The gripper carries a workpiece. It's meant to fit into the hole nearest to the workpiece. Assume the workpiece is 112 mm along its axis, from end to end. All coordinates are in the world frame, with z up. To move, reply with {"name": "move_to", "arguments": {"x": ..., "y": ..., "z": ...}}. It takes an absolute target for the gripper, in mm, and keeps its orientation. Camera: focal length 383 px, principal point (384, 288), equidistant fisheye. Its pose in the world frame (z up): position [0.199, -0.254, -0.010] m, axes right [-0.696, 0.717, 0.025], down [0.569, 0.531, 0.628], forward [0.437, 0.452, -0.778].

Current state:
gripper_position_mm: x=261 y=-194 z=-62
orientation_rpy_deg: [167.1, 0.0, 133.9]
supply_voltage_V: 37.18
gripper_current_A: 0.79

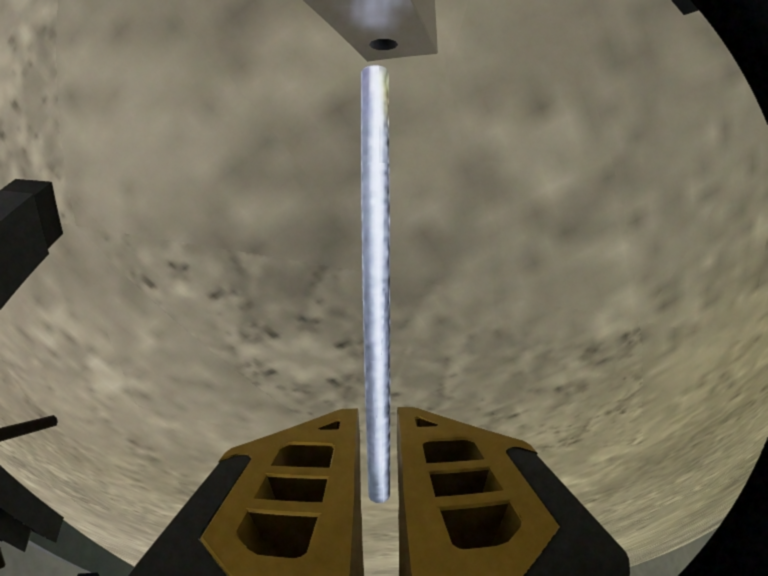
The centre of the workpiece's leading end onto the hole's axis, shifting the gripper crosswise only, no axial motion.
{"name": "move_to", "arguments": {"x": 261, "y": -191, "z": -65}}
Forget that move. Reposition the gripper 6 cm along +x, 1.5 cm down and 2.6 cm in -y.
{"name": "move_to", "arguments": {"x": 321, "y": -220, "z": -77}}
